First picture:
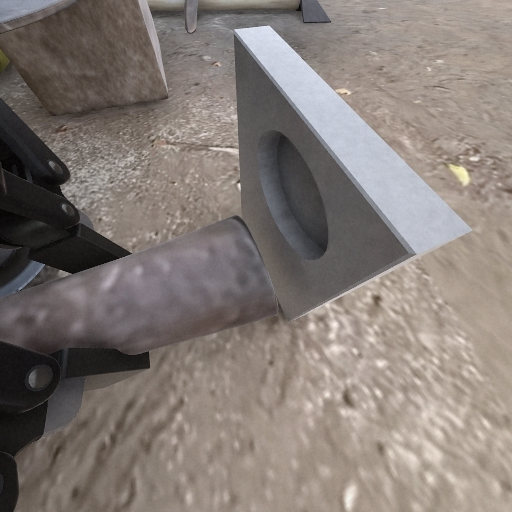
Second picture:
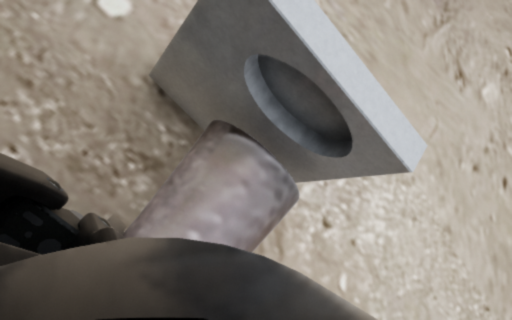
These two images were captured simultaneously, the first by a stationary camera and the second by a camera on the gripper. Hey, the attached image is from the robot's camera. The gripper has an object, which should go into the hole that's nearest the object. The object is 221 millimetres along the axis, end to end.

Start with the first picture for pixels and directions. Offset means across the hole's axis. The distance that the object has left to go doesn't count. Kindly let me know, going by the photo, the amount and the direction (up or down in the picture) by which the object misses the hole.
Down, 23.7 mm
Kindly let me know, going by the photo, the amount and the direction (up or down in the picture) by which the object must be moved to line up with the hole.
Up, 23.7 mm
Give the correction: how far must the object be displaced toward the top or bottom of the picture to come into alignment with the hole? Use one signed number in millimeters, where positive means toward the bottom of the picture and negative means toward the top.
-23.7 mm
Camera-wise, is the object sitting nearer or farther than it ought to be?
farther
